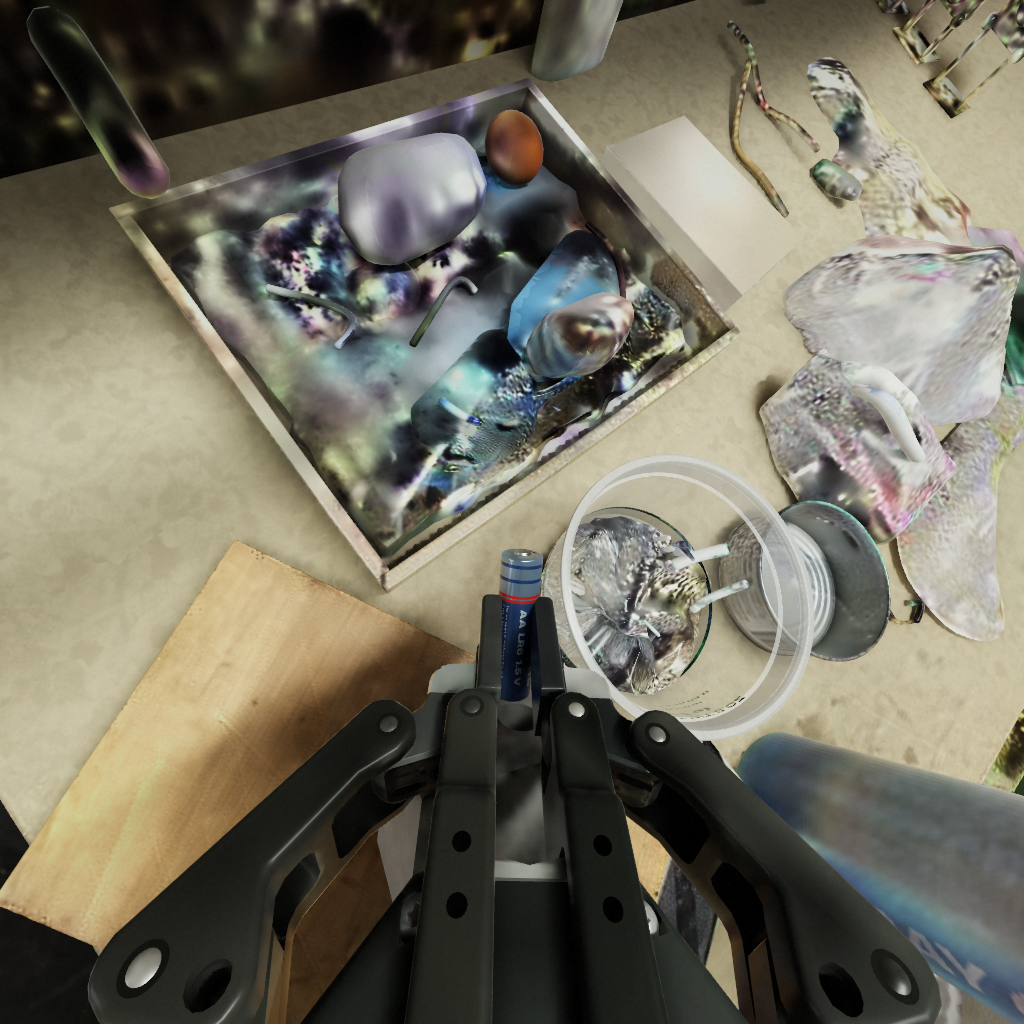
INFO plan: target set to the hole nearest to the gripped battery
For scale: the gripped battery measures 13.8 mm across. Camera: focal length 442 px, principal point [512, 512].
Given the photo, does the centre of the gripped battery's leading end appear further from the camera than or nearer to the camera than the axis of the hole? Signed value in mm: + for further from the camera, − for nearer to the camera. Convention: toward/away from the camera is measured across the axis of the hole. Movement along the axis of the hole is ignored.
+2
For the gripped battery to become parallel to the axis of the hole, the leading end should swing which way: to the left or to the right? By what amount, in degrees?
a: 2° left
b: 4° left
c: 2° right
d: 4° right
b
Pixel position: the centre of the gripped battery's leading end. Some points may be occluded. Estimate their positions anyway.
[510, 691]
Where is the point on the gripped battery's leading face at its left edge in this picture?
[490, 688]
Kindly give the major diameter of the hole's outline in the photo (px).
44
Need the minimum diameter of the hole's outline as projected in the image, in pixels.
27
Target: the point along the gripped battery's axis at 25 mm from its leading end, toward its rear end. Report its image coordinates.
[516, 623]
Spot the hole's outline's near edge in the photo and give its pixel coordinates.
[517, 730]
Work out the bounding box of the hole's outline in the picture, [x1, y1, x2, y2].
[497, 703, 540, 731]
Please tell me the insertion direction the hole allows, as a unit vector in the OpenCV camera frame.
[-0.14, 0.98, 0.17]
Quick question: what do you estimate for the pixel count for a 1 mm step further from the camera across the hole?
1.8
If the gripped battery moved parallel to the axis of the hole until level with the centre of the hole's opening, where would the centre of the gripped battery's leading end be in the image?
[507, 711]
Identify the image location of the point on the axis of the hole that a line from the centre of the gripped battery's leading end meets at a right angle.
[522, 696]
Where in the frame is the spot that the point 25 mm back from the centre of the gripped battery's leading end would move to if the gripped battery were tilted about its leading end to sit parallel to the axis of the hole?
[521, 623]
